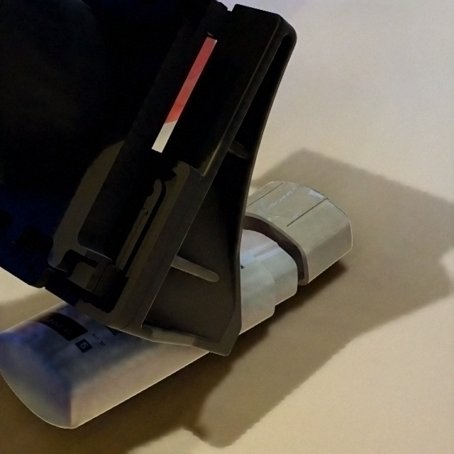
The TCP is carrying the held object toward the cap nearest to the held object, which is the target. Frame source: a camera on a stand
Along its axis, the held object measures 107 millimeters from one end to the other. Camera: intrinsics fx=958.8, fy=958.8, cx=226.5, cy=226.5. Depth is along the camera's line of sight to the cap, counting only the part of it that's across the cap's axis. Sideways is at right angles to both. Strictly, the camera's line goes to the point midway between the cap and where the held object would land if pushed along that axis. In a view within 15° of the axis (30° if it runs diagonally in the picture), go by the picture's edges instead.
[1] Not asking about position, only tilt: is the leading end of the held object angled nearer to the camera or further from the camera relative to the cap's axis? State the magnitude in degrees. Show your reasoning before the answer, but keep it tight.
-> If it were straight, the held object would be seen about 59° from end-on
It's seen about 51° from end-on
Its tail end leans 59 - 51 = 8° nearer to the camera, so its leading end points further from the camera
Answer: Further, 8°
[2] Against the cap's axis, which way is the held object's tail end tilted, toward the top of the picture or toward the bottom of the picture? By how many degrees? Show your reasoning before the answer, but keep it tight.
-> Leading end at (259, 261)
50 mm back along its center line: (163, 311)
If it were straight, that would be at (165, 330)
The difference has a component of 16.2 px toward the top of the picture
At about 2.76 px/mm, that's 16.2 / 2.76 = 5.9 mm
Its tail end leans asin(5.9 / 50) = 7° that way, so its leading end points toward the bottom of the picture
Answer: Up, 7°
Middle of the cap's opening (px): (265, 247)
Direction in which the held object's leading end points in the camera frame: [0.71, -0.34, 0.62]
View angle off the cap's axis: 58°
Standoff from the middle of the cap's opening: 4.7 mm
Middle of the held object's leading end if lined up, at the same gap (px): (257, 253)
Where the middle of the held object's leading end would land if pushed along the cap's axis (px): (267, 254)
